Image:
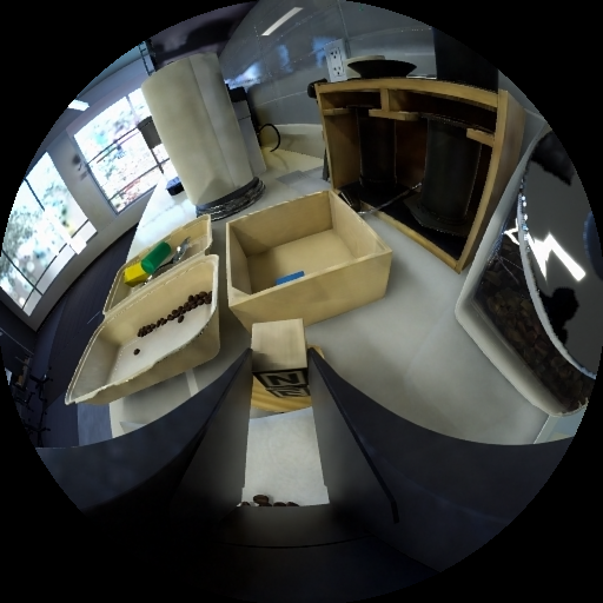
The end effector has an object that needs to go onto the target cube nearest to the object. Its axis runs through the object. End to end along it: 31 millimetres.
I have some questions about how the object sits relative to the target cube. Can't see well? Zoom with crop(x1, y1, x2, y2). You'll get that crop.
crop(220, 320, 340, 440)
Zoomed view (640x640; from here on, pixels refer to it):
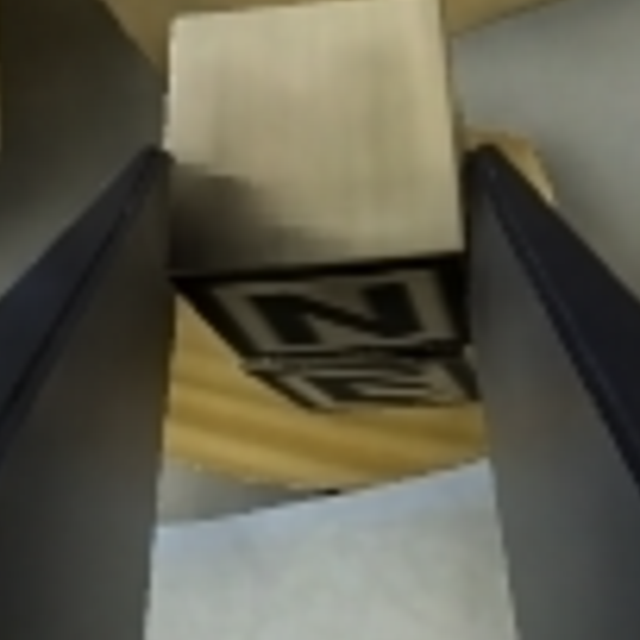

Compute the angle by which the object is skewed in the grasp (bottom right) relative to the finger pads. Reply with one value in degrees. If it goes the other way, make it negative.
9

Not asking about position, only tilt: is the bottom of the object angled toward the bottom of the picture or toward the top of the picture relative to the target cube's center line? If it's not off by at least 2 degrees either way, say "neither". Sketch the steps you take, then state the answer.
Bottom at [357, 241]
30 mm back along its center line: [310, 127]
If it were straight, that would be at [282, 146]
The difference has a component of 17.3 px toward the top of the picture
At about 9.3 px/mm, that's 17.3 / 9.3 = 1.9 mm
Its tail end leans asin(1.9 / 30) = 4° that way, so its bottom points toward the bottom of the picture
So: Down

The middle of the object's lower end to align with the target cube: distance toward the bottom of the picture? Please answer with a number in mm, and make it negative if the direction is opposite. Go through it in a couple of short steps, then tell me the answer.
Bottom at [357, 241], target cube at [345, 253]
Gap along the axis ≈ 5.2 mm
Pushed straight on, it lands at [367, 254]
Its miss has a component of 1.4 px toward the bottom of the picture
Scale that way ≈ 7.48 px/mm
Offset = 1.4 / 7.48 = 0.2 mm
So: -0.2

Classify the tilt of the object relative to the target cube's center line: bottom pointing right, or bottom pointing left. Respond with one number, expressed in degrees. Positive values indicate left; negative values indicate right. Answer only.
5

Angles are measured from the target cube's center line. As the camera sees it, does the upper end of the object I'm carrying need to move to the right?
No

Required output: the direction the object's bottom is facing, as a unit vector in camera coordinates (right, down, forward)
[0.09, 0.63, 0.77]

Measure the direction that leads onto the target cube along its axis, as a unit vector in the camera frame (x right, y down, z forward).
[0.19, 0.57, 0.80]
